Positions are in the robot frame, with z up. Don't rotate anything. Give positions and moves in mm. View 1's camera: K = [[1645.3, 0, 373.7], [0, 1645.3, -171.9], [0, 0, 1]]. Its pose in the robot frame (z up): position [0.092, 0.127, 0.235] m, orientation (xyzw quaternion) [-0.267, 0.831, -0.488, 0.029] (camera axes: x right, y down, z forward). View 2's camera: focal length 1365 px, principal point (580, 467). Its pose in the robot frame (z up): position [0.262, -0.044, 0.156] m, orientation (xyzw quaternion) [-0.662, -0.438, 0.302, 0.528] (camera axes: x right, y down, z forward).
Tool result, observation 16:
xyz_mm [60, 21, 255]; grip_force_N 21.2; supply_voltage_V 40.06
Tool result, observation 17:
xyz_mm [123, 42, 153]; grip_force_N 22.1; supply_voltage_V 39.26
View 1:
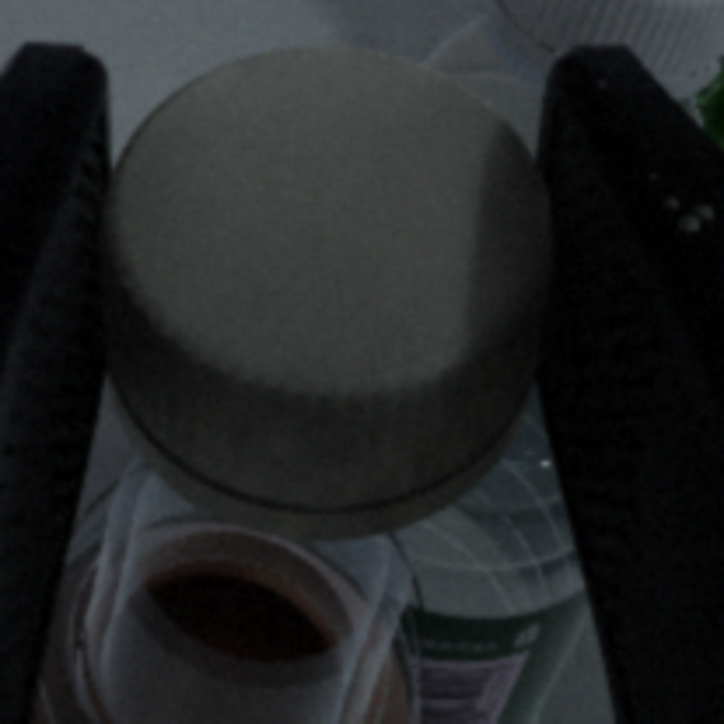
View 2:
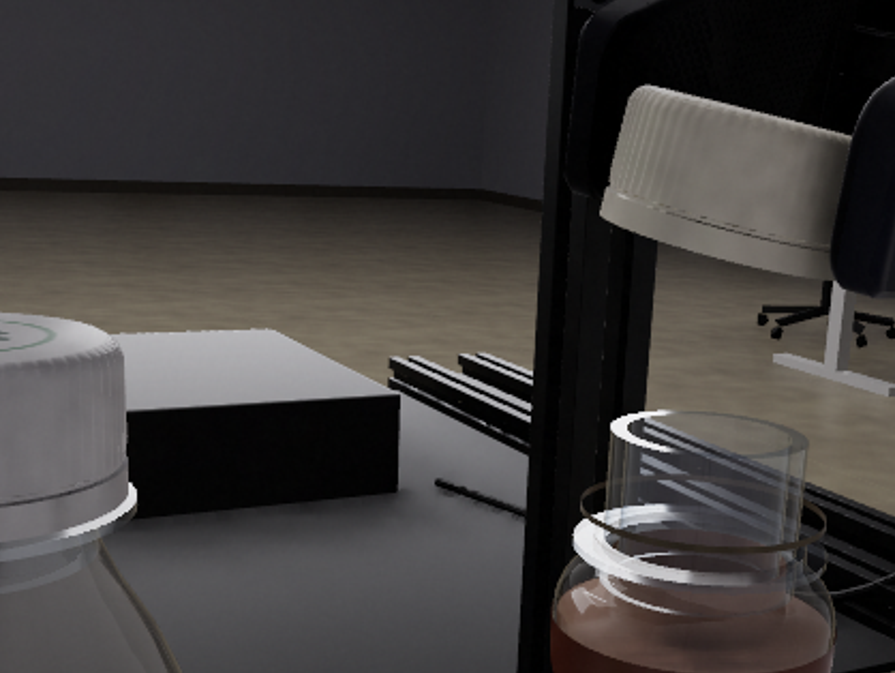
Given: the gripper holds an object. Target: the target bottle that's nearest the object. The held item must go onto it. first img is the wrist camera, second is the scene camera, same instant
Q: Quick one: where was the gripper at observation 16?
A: [60, 21, 255]
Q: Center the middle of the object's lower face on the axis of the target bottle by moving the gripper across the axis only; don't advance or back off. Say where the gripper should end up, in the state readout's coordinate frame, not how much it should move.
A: [123, 42, 153]
